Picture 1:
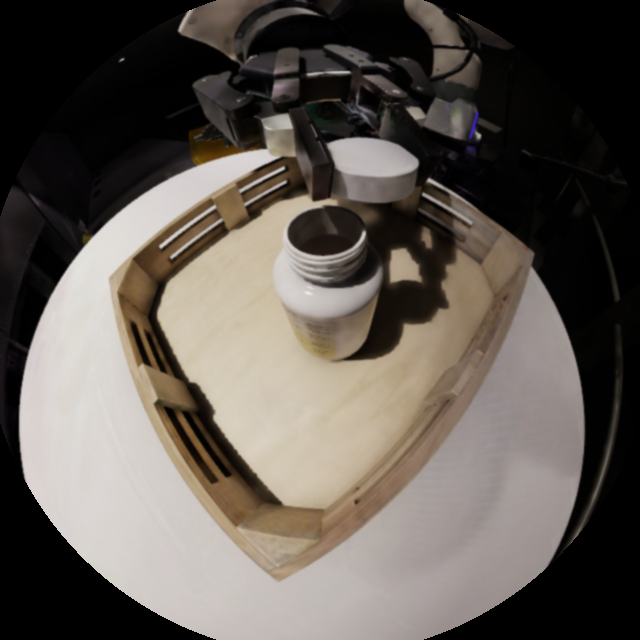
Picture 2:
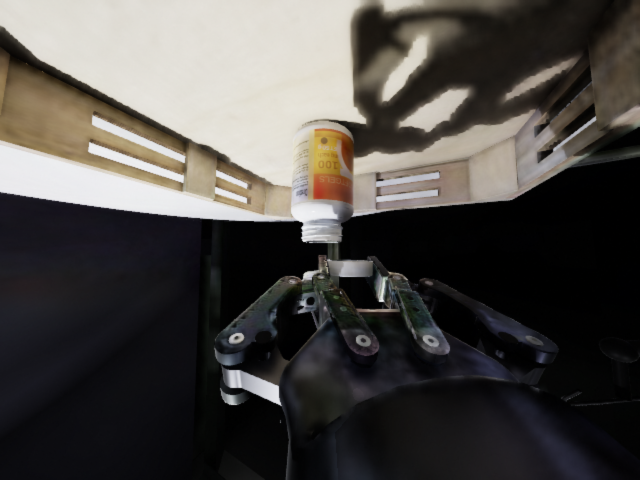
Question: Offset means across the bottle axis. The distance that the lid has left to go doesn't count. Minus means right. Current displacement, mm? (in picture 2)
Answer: -23.1 mm
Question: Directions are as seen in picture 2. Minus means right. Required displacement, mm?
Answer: 23.1 mm
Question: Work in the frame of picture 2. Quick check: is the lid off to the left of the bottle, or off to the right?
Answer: It's off to the right.
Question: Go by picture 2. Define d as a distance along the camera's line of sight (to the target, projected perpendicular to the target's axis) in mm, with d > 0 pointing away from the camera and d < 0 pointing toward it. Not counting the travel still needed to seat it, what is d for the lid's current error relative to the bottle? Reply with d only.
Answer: -6.8
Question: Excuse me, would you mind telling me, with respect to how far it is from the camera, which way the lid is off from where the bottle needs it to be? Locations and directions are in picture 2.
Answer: Too near the camera
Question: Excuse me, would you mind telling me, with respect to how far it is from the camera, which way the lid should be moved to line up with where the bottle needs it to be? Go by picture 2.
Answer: Farther from the camera
